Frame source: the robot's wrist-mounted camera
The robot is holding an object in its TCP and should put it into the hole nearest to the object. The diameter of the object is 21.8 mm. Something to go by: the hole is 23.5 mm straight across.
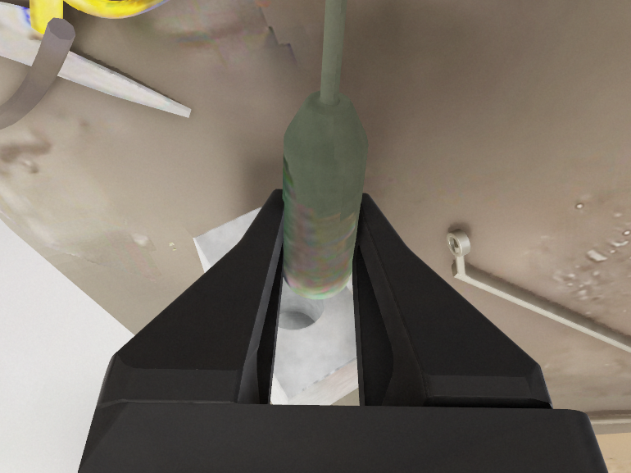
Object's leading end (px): (316, 274)
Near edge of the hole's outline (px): (290, 330)
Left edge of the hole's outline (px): (259, 296)
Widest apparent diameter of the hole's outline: 67 px
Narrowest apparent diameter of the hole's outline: 60 px
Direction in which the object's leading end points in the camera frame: [-0.07, 0.65, 0.76]
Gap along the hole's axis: 0.025 m
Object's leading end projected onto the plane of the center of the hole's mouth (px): (312, 306)
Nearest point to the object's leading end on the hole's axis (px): (293, 265)

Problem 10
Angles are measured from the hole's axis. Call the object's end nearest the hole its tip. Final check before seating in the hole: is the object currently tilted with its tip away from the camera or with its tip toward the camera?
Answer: It is tilted with its tip 13° toward the camera.

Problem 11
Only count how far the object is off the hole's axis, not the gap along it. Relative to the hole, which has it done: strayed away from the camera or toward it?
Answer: toward
